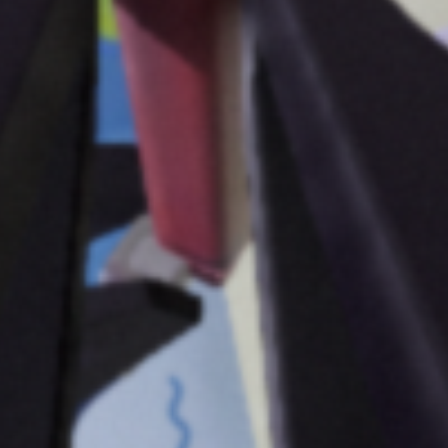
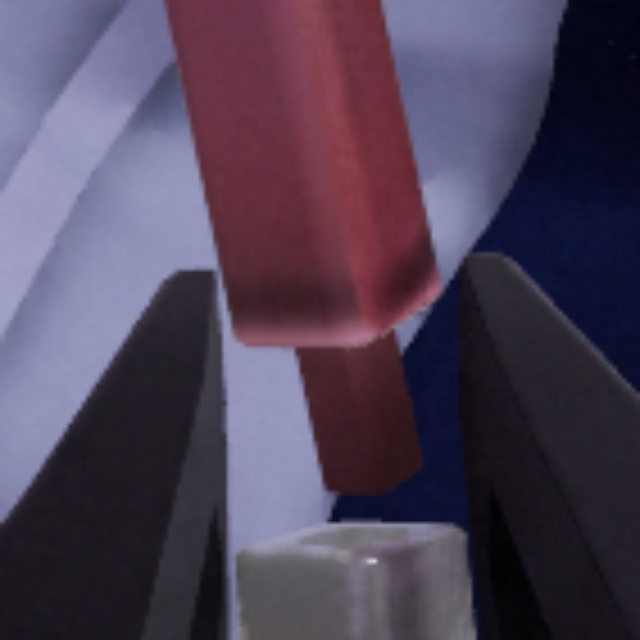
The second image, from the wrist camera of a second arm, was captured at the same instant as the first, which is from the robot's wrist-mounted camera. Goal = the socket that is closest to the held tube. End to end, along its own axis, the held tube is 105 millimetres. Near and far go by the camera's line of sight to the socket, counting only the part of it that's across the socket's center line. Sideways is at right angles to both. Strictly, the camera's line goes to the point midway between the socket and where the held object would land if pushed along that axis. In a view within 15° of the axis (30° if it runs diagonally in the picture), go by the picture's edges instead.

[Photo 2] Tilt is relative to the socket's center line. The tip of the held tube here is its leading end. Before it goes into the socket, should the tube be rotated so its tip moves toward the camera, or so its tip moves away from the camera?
It should be rotated so its tip moves toward the camera.
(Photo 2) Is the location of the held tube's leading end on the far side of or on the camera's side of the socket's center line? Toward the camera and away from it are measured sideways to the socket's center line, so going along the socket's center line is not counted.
far side
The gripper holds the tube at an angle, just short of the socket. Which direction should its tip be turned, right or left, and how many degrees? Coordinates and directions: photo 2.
Left, 7.2 degrees
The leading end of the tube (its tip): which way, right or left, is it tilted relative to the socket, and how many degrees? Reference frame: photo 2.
Right, 7.2°
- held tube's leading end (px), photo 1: (212, 265)
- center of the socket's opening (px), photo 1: (155, 260)
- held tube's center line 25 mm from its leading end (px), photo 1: (203, 177)
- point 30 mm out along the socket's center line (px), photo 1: (194, 176)
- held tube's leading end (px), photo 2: (373, 475)
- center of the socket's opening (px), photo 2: (351, 536)
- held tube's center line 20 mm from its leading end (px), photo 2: (315, 194)
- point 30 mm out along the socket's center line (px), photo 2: (315, 75)
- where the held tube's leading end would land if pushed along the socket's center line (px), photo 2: (377, 517)
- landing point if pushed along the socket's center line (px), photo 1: (208, 271)
